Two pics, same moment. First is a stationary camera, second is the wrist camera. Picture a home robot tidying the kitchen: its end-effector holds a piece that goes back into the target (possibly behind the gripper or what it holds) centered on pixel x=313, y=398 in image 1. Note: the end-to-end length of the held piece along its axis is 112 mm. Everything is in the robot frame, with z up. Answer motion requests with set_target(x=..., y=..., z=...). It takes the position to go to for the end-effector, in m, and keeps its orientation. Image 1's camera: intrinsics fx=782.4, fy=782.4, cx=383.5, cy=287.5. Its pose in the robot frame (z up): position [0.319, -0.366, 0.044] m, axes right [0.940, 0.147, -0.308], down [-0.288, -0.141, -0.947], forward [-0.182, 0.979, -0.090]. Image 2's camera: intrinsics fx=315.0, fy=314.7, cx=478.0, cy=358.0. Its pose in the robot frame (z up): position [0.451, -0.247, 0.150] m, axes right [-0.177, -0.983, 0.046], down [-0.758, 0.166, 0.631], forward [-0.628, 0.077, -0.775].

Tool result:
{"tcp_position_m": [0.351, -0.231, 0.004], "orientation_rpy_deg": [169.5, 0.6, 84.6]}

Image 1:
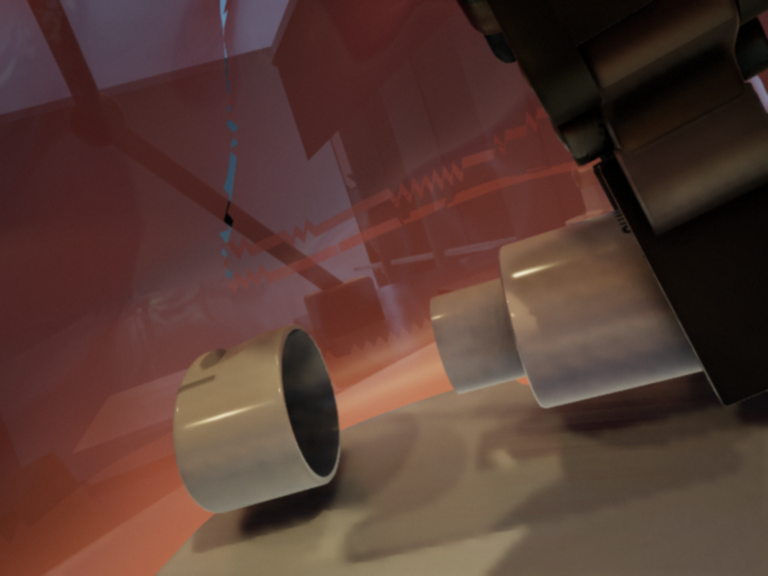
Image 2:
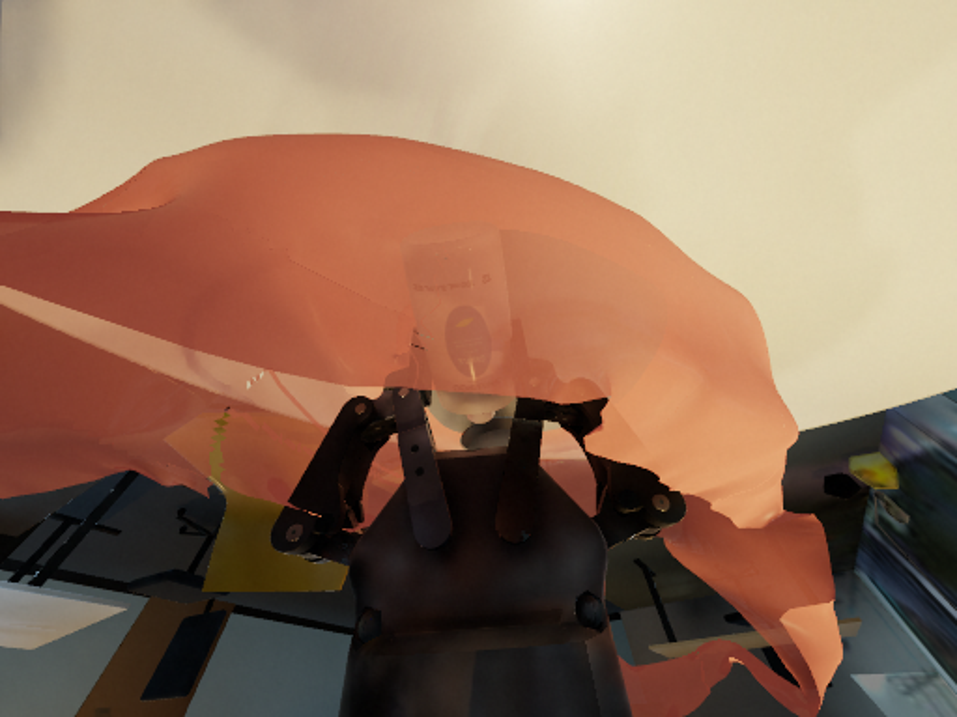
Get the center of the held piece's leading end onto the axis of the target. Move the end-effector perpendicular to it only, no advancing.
set_target(x=0.351, y=-0.231, z=0.002)
